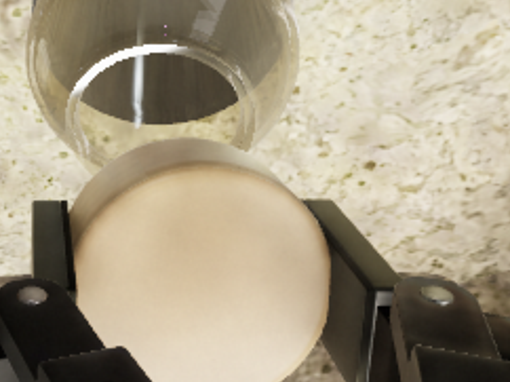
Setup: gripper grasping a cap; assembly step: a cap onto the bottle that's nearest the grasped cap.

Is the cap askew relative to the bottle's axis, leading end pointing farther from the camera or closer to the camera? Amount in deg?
20° farther

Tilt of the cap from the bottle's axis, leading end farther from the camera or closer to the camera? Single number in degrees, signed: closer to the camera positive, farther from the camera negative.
-20
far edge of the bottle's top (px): [159, 200]
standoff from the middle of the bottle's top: 19.1 mm
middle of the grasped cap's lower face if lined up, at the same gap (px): [157, 180]
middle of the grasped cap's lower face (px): [179, 249]
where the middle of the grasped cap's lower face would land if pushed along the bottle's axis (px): [177, 192]
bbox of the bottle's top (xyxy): [65, 44, 256, 199]

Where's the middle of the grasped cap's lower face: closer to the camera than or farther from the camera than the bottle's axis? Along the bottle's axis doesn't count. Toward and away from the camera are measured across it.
farther
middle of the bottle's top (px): [157, 126]

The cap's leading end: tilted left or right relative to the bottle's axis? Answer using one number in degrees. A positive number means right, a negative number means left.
-9
